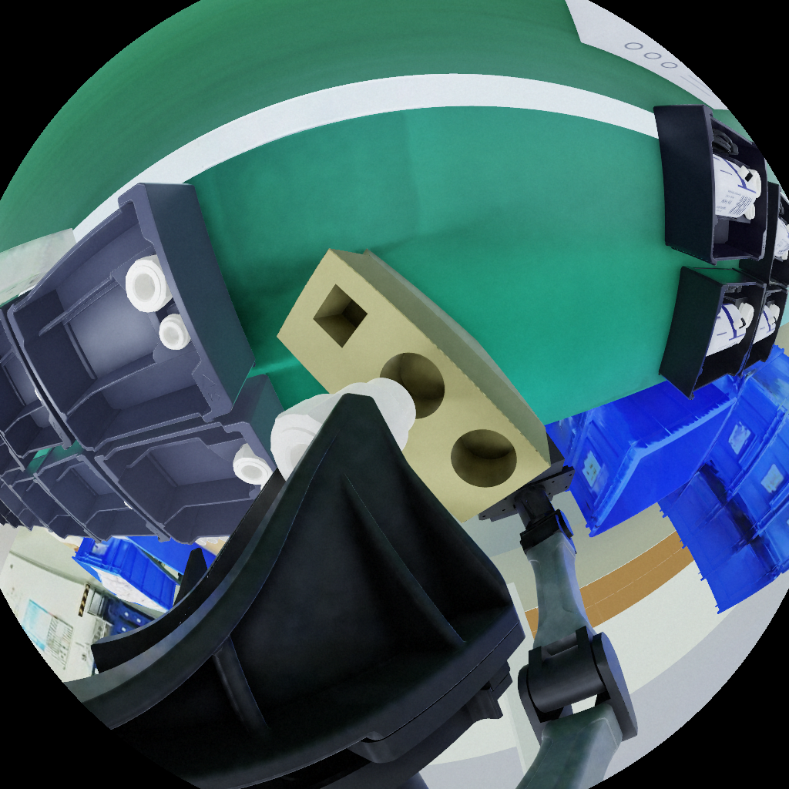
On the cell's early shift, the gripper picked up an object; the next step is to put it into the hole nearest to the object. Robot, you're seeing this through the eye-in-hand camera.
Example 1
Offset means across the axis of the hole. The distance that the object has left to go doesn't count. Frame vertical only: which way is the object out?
Toward the bottom
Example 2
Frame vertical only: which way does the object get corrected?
Toward the top
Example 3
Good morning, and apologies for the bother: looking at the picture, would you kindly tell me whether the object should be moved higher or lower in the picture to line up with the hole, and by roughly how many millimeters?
Higher, by 1.7 mm
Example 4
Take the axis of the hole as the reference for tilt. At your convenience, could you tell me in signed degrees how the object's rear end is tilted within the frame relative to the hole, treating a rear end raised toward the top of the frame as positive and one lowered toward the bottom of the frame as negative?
-5°
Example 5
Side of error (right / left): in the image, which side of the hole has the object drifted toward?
Left
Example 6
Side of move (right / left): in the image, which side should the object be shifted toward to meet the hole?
Right
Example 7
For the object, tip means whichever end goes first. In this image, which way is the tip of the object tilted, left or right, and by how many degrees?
Right, 5 degrees
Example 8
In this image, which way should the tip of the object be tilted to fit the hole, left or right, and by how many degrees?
Left, 5 degrees
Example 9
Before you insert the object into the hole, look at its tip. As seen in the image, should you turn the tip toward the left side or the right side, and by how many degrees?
The left side, 5 degrees
